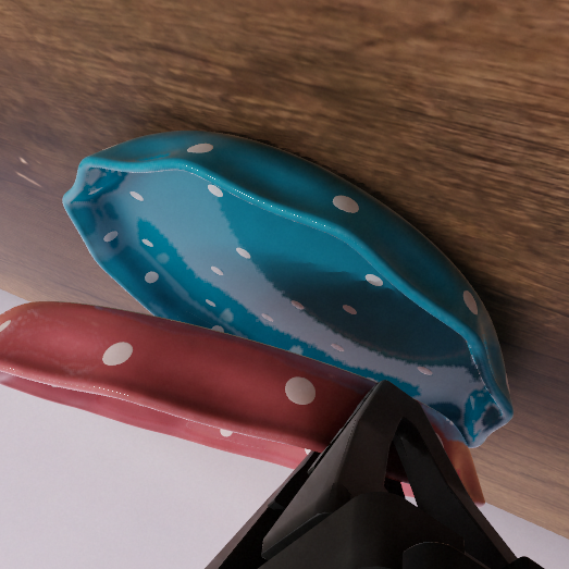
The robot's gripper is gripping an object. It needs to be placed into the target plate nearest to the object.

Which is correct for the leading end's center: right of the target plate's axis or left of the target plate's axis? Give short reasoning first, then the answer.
Leading end at [240, 380], target plate at [274, 327]
Gap along the axis ≈ 26.2 mm
Pushed straight in, it lands at [273, 326]
Its miss has a component of 2.1 px left
Scale that way ≈ 2.41 px/mm
Offset = 2.1 / 2.41 = 0.9 mm
Answer: left
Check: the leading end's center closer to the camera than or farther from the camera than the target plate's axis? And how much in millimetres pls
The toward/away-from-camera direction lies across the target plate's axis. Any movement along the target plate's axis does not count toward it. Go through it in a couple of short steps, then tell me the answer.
Leading end at [240, 380], target plate at [274, 327]
Gap along the axis ≈ 26.2 mm
Pushed straight in, it lands at [273, 326]
Its miss has a component of 0.9 px closer to the camera
Scale that way ≈ 0.77 px/mm
Offset = 0.9 / 0.77 = 1.2 mm
Answer: closer, 1.2 mm
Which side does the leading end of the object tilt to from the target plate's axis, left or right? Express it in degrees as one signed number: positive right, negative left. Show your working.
Leading end at [240, 380]
20 mm back along its center line: [226, 430]
If it were straight, that would be at [214, 424]
The difference has a component of 12.9 px right
At about 2.6 px/mm, that's 12.9 / 2.6 = 5.0 mm
Its rear end leans asin(5.0 / 20) = 14° that way, so its leading end points left
Answer: -14
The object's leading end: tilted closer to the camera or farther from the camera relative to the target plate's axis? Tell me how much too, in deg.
closer, 5 degrees
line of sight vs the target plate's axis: 71 degrees
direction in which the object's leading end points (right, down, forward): [0.24, -0.91, 0.33]
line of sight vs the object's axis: 82 degrees
